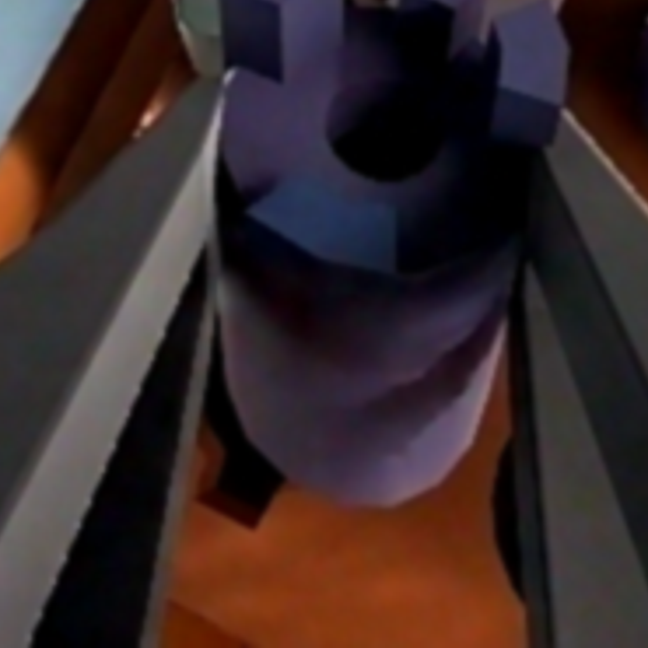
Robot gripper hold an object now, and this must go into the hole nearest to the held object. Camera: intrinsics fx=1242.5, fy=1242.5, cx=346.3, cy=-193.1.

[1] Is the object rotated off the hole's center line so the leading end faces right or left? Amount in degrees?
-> Left, 1°
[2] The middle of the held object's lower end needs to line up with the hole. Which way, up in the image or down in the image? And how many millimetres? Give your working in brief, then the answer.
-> Leading end at (357, 372), hole at (283, 371)
Gap along the axis ≈ 10.6 mm
Pushed straight in, it lands at (355, 375)
Its miss has a component of 4.3 px down in the image
Scale that way ≈ 9.07 px/mm
Offset = 4.3 / 9.07 = 0.5 mm
Final answer: Up, 0.5 mm
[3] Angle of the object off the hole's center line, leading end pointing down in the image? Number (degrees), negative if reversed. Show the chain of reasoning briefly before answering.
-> Leading end at (357, 372)
50 mm back along its center line: (374, 133)
If it were straight, that would be at (371, 344)
The difference has a component of 215.8 px up in the image
At about 12.85 px/mm, that's 215.8 / 12.85 = 16.8 mm
Its top leans asin(16.8 / 50) = 20° that way, so its leading end points down in the image
Final answer: 20
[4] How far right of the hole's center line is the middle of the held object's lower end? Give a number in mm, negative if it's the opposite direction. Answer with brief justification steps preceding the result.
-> Leading end at (357, 372), hole at (283, 371)
Gap along the axis ≈ 10.6 mm
Pushed straight in, it lands at (355, 375)
Its miss has a component of 71.7 px right
Scale that way ≈ 8.26 px/mm
Offset = 71.7 / 8.26 = 8.7 mm
Final answer: 8.7
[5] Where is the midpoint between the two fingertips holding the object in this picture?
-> (371, 135)
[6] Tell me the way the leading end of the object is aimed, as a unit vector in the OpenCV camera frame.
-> [-0.02, 0.72, 0.69]
